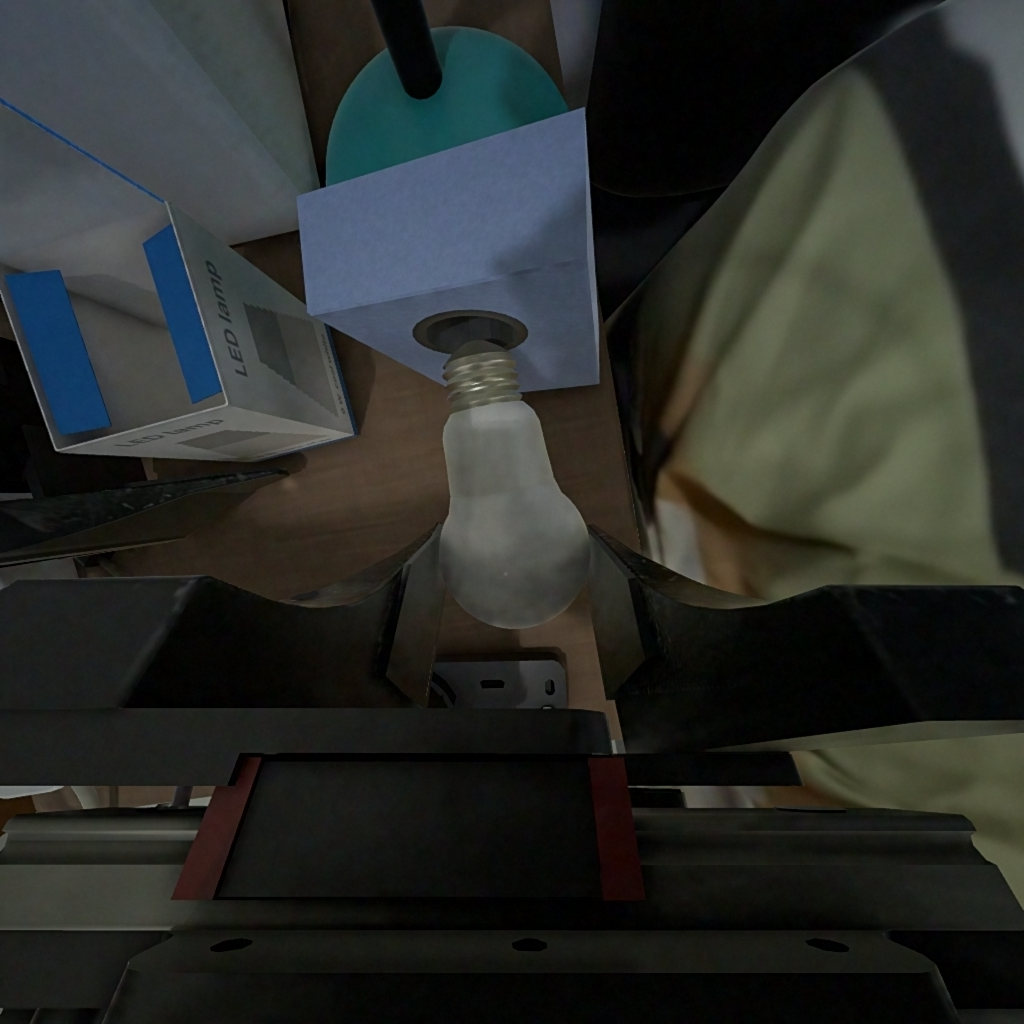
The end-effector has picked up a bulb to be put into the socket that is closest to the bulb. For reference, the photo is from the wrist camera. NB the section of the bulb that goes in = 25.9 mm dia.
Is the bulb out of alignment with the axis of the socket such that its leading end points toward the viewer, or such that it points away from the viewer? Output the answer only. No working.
toward
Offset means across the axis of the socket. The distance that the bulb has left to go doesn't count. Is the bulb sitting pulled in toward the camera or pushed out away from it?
Pushed out away from the camera, 1.6 mm.
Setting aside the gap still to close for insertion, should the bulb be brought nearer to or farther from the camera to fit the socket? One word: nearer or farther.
nearer
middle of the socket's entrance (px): [471, 336]
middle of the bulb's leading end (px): [474, 343]
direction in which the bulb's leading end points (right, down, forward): [-0.18, -0.96, -0.21]
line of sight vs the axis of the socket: 69 deg
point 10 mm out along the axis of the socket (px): [472, 367]
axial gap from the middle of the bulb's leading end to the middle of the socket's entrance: 1.8 mm
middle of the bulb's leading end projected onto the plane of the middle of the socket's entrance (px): [474, 338]
